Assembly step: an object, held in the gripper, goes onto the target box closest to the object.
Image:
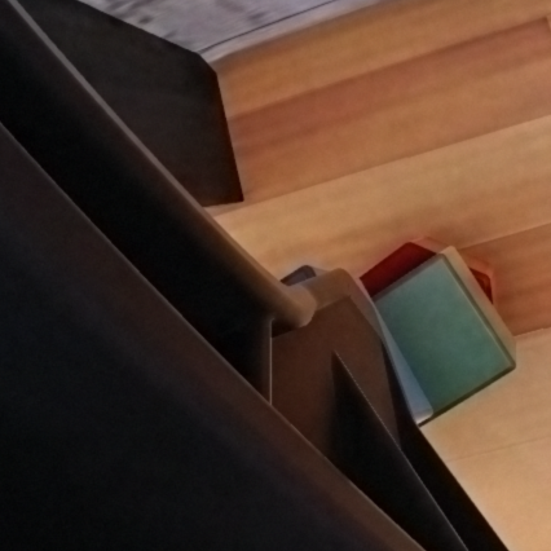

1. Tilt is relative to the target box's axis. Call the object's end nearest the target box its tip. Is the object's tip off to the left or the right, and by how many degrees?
The right, 7°

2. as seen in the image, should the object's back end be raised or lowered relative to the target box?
it should be lowered.

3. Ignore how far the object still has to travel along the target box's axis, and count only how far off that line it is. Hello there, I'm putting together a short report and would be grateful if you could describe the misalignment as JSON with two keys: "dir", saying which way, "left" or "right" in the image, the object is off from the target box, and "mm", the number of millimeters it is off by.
{"dir": "left", "mm": 15.1}

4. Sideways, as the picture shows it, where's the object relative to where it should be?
Too far left

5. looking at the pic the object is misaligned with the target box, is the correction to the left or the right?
to the right

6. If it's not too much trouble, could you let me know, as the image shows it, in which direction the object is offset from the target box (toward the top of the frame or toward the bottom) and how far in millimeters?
Toward the bottom of the frame, 4.7 mm
